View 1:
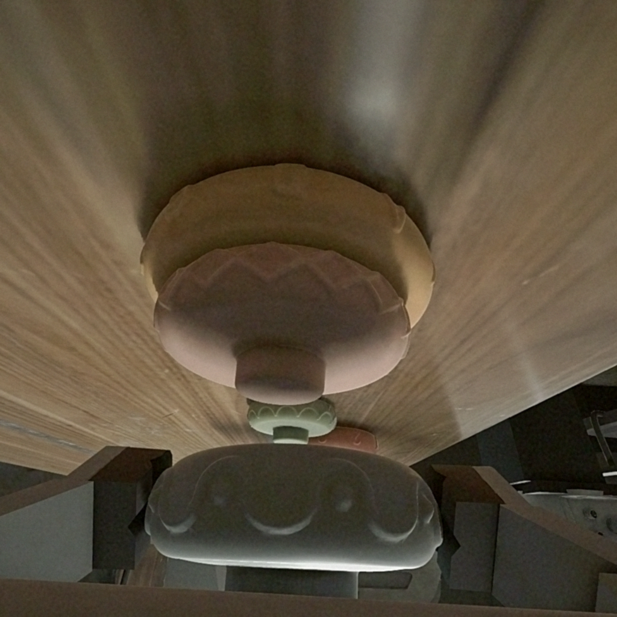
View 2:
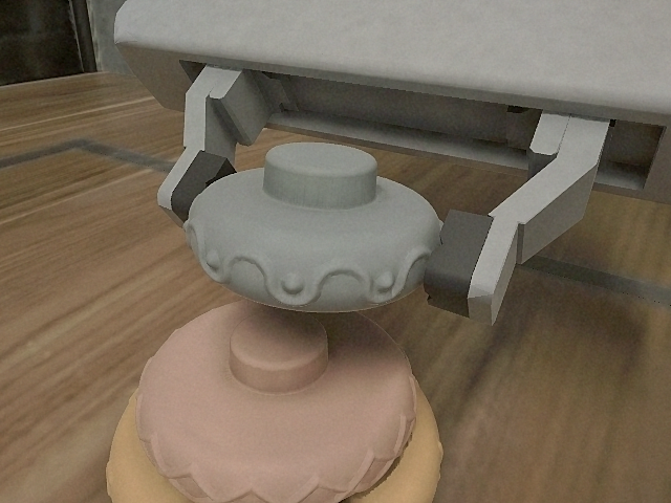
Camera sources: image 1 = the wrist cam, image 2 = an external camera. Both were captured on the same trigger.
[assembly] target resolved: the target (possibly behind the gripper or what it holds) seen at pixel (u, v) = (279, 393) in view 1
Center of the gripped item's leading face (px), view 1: [297, 472]
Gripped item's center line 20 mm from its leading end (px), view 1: [291, 580]
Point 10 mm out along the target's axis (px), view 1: [275, 429]
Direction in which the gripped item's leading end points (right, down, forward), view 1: [0.04, -0.80, 0.60]
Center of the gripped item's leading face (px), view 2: [314, 259]
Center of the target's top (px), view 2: [278, 333]
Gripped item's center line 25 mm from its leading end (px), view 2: [321, 161]
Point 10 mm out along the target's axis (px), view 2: [278, 302]
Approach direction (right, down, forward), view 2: [-0.03, 0.88, 0.48]
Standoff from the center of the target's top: 21 mm
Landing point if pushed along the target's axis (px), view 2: [313, 327]
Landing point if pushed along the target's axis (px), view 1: [302, 385]

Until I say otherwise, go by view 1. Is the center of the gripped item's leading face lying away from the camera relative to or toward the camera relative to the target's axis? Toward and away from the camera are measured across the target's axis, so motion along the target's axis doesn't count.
Toward

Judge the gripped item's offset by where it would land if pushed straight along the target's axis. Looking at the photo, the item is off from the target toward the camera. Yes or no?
Yes

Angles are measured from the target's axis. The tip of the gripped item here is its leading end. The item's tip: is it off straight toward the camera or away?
Away, by 5°.

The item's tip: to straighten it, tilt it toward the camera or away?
Toward, by 5°.

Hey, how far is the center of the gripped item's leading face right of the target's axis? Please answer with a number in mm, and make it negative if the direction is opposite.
6

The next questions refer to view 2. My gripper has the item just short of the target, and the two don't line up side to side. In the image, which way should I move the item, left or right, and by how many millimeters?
Left, 9 mm
